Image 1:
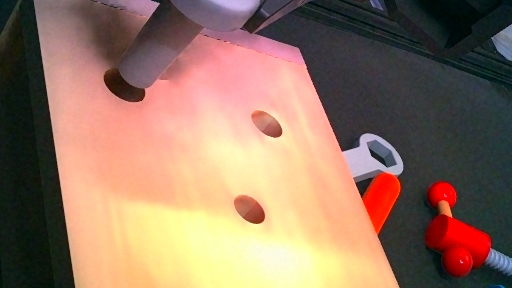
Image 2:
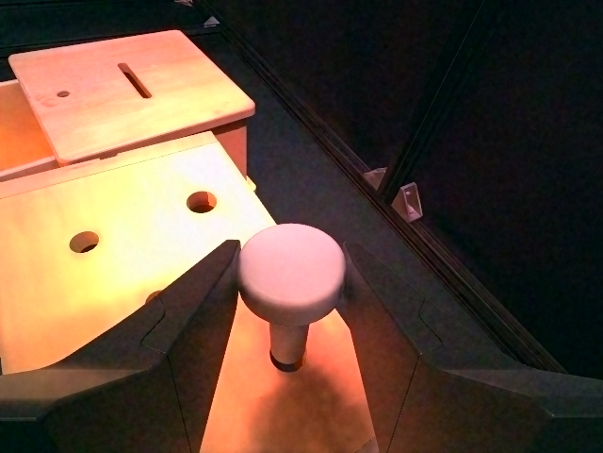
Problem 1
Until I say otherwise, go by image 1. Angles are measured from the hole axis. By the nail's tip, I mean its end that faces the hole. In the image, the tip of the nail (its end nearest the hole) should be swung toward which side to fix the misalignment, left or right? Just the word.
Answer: right
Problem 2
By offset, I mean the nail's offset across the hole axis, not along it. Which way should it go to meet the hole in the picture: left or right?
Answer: Left
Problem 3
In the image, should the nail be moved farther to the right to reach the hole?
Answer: No
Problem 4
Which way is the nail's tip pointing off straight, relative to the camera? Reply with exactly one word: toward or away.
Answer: away
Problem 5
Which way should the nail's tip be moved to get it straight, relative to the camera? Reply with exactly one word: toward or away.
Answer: toward
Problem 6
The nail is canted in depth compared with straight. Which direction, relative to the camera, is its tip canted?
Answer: Away from the camera
